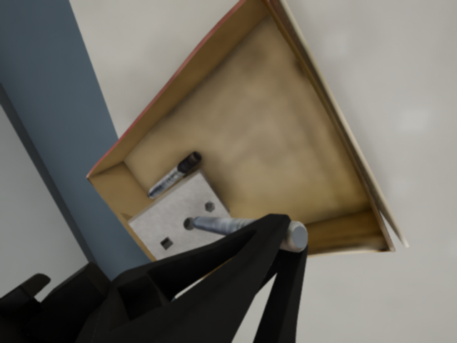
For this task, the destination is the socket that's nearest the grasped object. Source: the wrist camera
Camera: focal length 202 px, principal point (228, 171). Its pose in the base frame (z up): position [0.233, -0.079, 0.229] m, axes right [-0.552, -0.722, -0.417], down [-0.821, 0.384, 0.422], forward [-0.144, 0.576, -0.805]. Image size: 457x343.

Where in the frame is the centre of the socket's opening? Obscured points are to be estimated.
(189, 223)
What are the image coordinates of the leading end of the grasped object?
(194, 222)
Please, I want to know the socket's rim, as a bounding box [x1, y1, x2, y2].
[183, 217, 195, 230]
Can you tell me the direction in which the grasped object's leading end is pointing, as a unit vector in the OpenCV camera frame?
[-0.46, 0.17, 0.87]
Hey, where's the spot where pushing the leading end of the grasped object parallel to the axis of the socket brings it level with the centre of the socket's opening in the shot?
(192, 221)
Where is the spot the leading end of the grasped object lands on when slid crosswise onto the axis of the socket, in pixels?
(191, 224)
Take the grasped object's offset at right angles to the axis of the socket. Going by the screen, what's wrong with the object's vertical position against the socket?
It's high
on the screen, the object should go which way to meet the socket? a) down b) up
a
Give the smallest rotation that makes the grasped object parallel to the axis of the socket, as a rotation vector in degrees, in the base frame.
[-1, 0, -1]
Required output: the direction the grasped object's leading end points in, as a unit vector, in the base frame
[-0.02, 0.90, -0.44]
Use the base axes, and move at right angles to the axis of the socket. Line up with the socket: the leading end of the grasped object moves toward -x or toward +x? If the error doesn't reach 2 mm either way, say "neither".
neither
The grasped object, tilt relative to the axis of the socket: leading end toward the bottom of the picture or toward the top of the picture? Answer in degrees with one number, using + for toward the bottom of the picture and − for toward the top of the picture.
2
